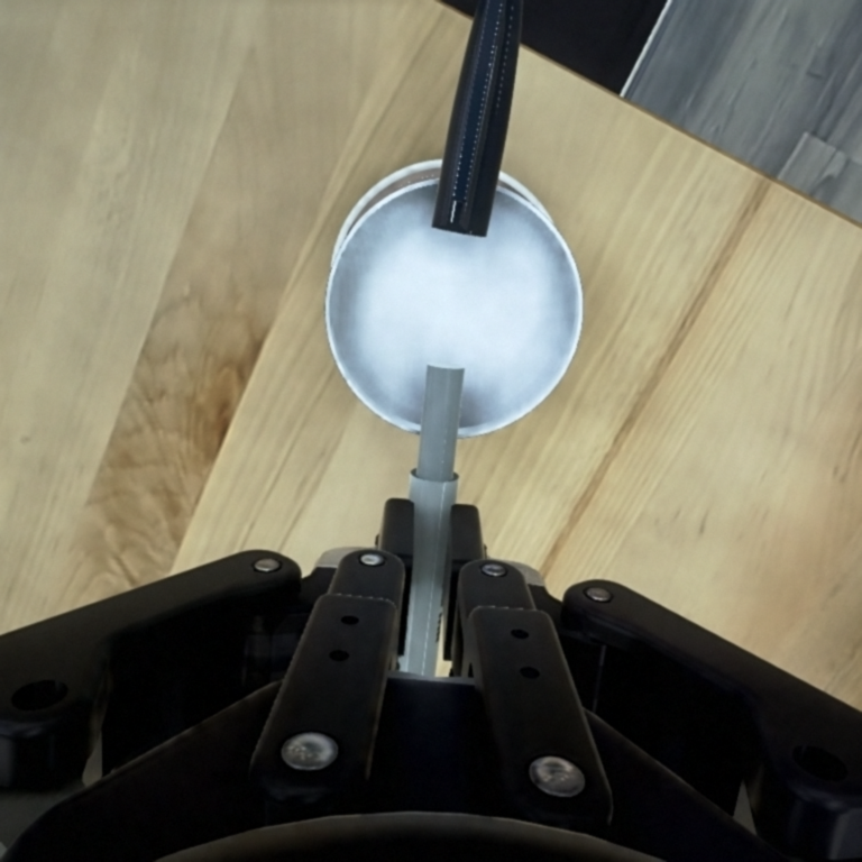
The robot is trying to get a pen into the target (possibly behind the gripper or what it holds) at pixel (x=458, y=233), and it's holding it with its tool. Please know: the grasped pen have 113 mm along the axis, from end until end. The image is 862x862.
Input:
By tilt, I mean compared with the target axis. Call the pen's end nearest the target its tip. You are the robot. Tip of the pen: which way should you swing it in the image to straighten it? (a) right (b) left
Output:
a
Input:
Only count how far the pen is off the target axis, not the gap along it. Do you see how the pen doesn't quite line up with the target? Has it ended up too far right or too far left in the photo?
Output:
It's ended up too far right.
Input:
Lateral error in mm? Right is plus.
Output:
3 mm
